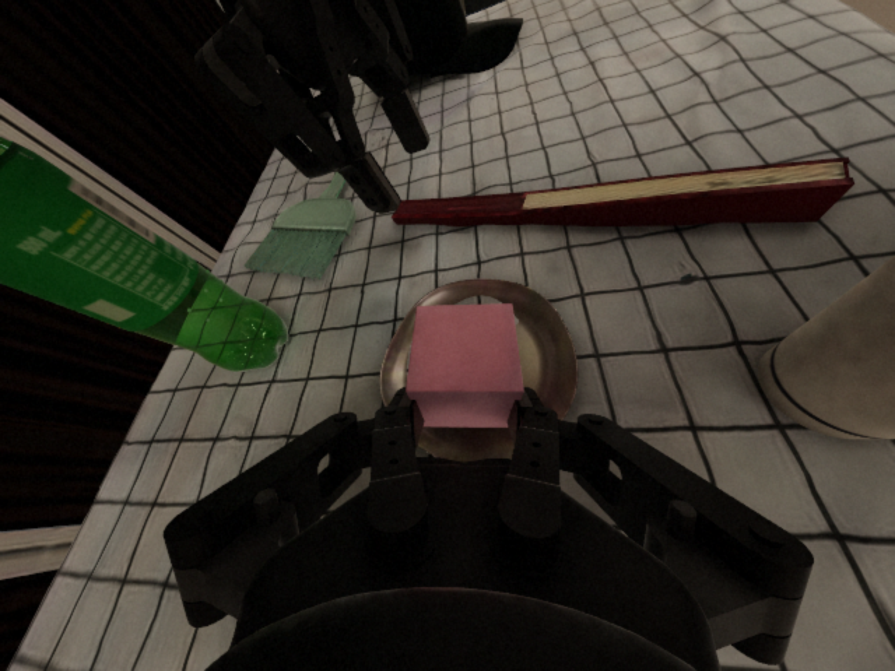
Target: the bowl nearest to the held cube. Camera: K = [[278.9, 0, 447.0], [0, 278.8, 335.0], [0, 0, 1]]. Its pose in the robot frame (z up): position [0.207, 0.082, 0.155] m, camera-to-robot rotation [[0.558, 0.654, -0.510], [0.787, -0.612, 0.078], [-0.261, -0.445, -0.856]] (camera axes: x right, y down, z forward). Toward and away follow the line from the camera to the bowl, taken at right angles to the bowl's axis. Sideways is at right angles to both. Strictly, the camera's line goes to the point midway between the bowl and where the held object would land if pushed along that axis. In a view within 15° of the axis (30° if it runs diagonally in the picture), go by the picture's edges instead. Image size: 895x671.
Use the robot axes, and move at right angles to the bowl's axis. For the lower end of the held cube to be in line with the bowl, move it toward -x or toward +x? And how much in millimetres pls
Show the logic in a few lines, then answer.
Move to the right ≈ 12.2 mm, along [0.14, 0.99, 0.00]
Move away from the viewer ≈ 22.5 mm, along [-0.99, 0.14, 0.00]
x: 12.2 × 0.14 + 22.5 × -0.99 = -20.6 mm
Answer: -x, 20.6 mm
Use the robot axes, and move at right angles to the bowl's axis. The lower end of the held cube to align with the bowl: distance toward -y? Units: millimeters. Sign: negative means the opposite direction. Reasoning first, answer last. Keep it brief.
Move to the right ≈ 12.2 mm, along [0.14, 0.99, 0.00]
Move away from the viewer ≈ 22.5 mm, along [-0.99, 0.14, 0.00]
y: 12.2 × 0.99 + 22.5 × 0.14 = 15.2 mm
Answer: -15.2
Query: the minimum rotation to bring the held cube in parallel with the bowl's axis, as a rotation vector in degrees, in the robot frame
[14, 0, 0]
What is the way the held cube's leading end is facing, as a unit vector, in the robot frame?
[0.00, -0.24, -0.97]
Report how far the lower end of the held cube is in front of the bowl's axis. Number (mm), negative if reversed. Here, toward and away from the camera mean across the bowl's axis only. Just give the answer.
22.5
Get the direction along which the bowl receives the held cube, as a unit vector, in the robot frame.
[0.00, 0.00, -1.00]
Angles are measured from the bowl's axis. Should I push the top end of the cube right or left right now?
Left
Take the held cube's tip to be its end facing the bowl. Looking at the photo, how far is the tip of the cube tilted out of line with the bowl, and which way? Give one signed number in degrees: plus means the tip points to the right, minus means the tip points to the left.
-14°
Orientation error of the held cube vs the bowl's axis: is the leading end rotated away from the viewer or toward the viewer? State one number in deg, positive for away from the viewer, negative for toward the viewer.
-2
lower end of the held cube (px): x=465, y=387
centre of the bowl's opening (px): x=468, y=357
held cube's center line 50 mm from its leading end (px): x=463, y=342
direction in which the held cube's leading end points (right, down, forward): [0.06, 0.58, 0.81]
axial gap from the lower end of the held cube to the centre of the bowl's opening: 13.7 mm
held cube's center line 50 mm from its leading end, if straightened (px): x=442, y=356
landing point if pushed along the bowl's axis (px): x=469, y=393
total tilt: 14°
